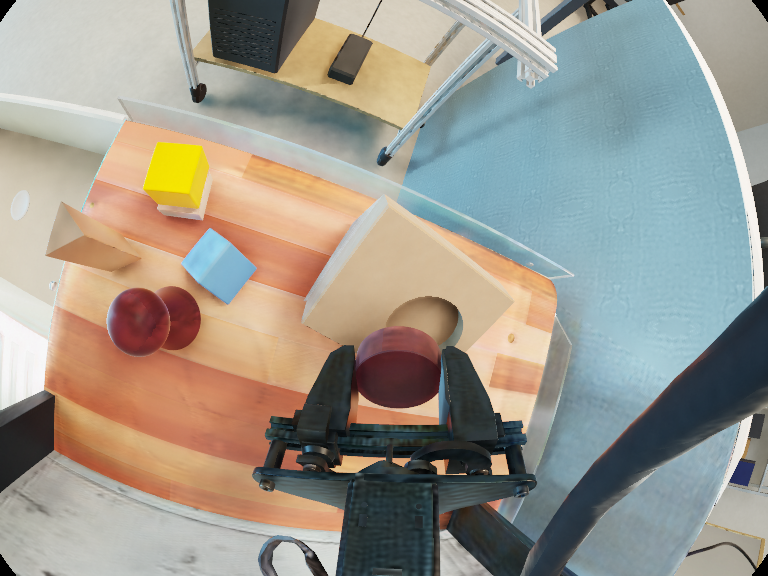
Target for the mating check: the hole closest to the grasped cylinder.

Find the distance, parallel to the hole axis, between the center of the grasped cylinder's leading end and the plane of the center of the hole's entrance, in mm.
16.8 mm

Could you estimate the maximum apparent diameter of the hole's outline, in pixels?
80

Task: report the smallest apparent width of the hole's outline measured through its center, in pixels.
64

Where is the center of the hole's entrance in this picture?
(424, 331)

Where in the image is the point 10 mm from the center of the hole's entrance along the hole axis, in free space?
(427, 343)

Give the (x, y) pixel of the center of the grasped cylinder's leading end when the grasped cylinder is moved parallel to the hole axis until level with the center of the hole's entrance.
(395, 337)

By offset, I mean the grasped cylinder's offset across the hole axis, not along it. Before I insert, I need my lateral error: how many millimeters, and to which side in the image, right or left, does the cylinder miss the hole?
15.4 mm, left

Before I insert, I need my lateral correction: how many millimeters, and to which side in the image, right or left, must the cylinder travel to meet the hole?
15.4 mm, right

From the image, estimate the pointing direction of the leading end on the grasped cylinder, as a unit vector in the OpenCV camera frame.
[0.05, -0.53, 0.84]

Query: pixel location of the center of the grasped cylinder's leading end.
(399, 357)

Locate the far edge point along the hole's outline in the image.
(430, 360)

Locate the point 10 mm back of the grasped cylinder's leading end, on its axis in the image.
(398, 372)

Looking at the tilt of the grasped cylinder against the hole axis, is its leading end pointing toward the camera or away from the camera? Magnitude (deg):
3 degrees toward

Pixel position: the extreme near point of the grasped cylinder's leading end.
(389, 325)

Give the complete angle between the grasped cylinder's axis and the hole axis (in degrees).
8
